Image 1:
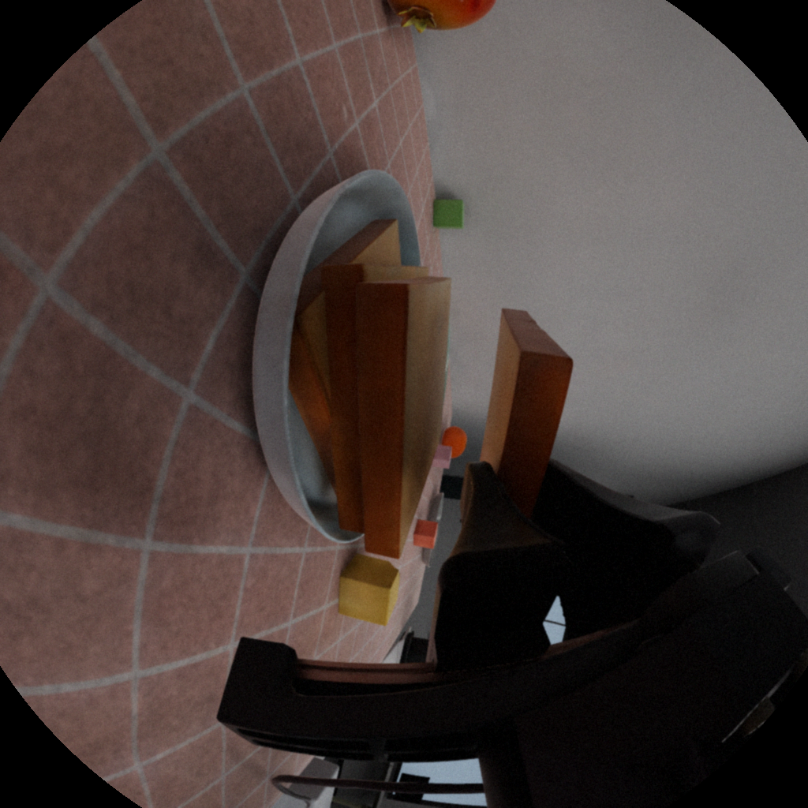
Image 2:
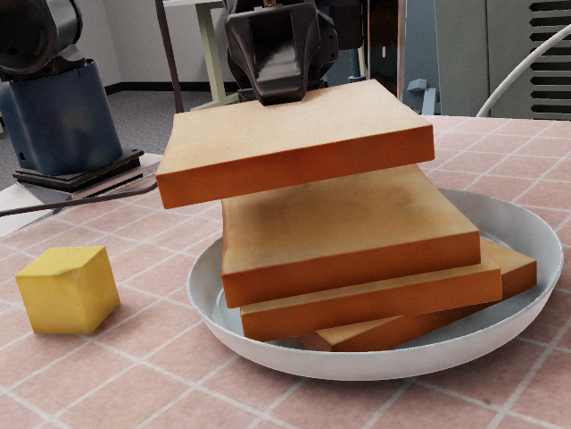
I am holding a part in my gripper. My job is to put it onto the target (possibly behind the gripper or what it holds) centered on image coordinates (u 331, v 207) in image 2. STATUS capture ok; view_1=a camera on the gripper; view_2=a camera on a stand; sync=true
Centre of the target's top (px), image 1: (431, 394)
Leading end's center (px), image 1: (490, 438)
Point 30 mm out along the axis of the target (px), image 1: (493, 401)
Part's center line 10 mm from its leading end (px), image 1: (510, 440)
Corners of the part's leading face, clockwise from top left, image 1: (501, 307), (521, 351), (461, 604), (477, 469)
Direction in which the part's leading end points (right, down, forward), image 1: [-0.97, -0.13, 0.20]
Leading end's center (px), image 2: (288, 149)
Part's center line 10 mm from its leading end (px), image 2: (285, 129)
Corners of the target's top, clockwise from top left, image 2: (219, 190), (410, 157), (484, 230), (220, 276)
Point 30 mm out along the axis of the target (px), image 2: (324, 148)
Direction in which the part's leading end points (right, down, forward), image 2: [0.16, 0.92, 0.36]
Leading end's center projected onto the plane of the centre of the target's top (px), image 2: (297, 208)
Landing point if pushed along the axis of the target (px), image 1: (427, 429)

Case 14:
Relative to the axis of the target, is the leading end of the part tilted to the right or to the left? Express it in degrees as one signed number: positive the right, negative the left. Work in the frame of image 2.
1

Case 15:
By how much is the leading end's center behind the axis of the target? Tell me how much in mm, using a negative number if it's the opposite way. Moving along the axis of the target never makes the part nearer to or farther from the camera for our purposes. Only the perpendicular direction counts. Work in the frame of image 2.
5

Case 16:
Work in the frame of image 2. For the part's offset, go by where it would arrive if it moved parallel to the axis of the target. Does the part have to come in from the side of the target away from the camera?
Yes

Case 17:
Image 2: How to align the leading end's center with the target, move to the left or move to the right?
Right

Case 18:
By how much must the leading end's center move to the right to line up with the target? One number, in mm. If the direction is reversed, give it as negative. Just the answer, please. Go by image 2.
17
